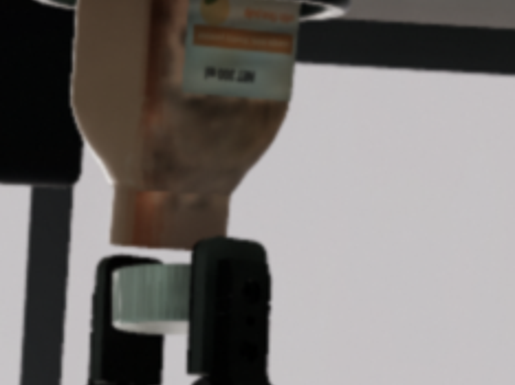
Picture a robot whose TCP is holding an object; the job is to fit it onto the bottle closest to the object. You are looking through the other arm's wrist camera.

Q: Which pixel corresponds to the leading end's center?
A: (183, 272)
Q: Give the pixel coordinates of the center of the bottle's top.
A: (166, 247)
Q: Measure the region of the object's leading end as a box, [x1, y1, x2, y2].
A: [113, 262, 254, 282]
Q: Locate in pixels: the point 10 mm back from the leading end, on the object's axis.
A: (182, 308)
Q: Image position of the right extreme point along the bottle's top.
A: (226, 251)
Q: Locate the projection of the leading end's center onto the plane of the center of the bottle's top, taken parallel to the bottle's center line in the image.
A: (185, 249)
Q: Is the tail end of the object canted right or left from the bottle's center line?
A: Right
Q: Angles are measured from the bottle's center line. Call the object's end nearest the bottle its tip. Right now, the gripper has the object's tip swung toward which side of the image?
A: Left
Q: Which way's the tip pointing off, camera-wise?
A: Away from the camera.
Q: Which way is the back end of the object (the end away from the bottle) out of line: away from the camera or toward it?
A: Toward it
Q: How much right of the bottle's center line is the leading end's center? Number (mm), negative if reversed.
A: 5.6
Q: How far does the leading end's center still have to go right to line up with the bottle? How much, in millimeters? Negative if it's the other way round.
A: -5.6
